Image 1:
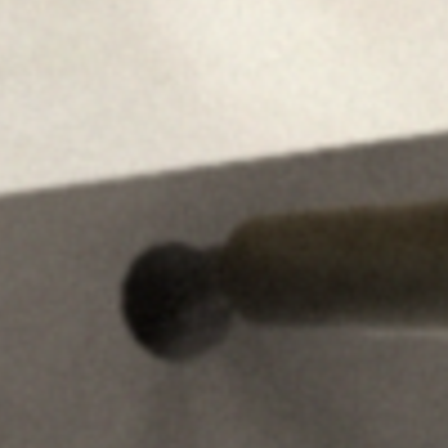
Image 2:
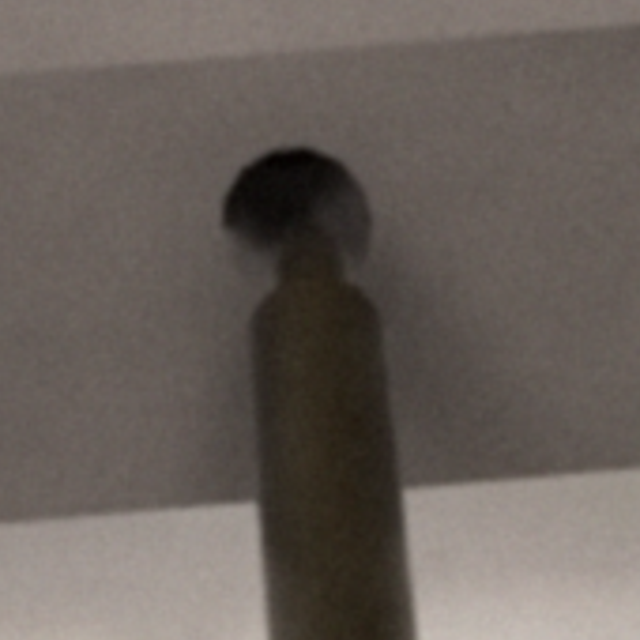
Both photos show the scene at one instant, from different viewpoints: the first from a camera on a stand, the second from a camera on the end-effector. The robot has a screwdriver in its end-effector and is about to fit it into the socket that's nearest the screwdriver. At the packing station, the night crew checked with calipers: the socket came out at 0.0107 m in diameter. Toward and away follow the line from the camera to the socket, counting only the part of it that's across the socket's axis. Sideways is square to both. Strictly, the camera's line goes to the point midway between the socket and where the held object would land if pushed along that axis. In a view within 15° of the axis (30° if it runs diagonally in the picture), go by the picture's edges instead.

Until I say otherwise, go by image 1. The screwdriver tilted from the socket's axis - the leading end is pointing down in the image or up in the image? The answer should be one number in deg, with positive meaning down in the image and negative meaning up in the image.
-10

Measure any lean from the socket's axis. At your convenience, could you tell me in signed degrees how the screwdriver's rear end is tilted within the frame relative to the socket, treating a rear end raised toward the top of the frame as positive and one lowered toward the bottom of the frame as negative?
-10°

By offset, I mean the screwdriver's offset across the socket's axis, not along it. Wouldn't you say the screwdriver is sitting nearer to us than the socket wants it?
No

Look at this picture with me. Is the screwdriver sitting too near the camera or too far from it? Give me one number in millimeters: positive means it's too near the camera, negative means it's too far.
-1.1 mm
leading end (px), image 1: (186, 273)
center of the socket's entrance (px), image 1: (178, 302)
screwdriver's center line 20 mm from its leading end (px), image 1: (303, 270)
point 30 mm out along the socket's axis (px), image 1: (356, 229)
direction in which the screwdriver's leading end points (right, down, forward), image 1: [-0.50, 0.01, 0.87]
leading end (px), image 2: (304, 200)
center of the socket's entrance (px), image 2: (296, 225)
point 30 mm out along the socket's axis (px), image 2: (320, 437)
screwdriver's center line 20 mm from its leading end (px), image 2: (320, 387)
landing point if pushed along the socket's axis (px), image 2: (303, 192)
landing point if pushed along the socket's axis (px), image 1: (179, 276)

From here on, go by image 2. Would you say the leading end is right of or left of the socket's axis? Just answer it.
right

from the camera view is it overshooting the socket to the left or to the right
to the right
